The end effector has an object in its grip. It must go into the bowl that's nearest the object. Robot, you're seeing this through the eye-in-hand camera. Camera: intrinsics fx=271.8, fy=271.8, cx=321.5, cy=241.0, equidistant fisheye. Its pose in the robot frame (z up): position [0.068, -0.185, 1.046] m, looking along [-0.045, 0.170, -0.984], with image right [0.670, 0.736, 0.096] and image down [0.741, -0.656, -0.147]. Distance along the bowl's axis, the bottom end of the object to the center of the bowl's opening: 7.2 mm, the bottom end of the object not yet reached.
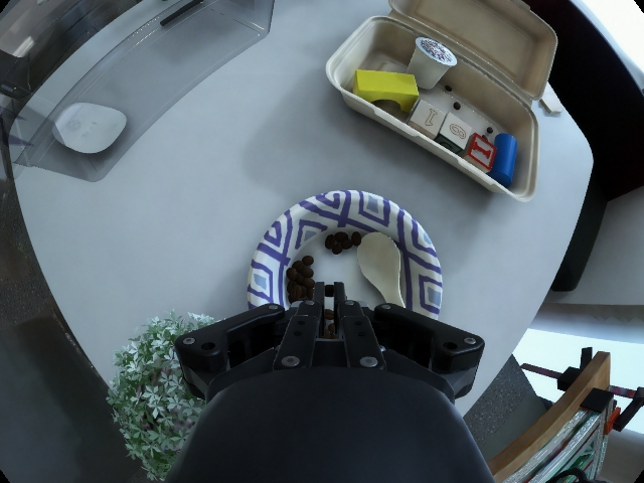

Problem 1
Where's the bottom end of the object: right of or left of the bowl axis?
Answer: left

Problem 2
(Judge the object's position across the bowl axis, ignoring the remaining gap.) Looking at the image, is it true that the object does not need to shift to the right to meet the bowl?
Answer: No

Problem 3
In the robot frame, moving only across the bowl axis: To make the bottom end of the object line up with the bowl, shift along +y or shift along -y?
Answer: +y

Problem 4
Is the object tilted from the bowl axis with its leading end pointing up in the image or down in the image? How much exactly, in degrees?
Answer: Can't tell exactly from this view: somewhere between 24° up and 11° down. A closer look or another angle would help.

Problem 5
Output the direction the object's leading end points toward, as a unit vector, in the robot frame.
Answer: [-0.18, 0.22, -0.96]

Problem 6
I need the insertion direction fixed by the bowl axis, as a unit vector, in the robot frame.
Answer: [0.00, 0.00, -1.00]

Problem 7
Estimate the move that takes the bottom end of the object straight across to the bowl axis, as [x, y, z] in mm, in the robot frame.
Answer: [12.3, 12.7, 0.0]

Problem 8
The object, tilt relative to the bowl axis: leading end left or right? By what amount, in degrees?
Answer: Hard to tell from this view: probably between 5° left and 30° right. I'd look again from closer, or from another side.

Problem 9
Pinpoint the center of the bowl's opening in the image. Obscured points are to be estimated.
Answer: (352, 290)

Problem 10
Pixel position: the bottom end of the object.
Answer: (329, 289)

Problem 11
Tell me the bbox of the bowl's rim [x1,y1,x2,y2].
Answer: [260, 201, 433, 377]

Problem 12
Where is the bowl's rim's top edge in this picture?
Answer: (351, 200)

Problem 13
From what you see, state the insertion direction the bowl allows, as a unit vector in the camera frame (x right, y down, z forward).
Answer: [-0.10, 0.15, 0.98]

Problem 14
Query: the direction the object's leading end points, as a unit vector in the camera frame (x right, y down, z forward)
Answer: [-0.05, -0.14, 0.99]

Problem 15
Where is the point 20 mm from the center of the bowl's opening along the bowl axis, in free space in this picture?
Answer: (359, 290)

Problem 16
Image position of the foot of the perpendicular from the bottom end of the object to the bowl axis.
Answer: (354, 290)

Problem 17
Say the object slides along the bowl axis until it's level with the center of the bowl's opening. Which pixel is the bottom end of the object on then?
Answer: (328, 289)
